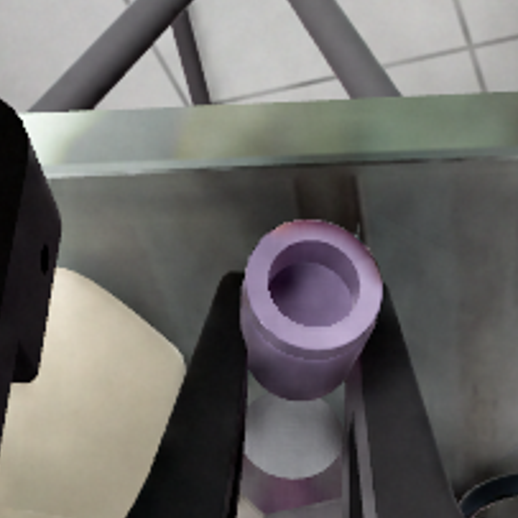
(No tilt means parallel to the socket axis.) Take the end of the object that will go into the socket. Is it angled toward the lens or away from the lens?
Away from the lens

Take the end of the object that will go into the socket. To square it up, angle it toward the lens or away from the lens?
Toward the lens

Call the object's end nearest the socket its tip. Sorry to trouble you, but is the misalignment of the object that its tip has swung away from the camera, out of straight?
Yes

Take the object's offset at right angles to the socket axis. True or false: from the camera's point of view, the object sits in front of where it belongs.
False
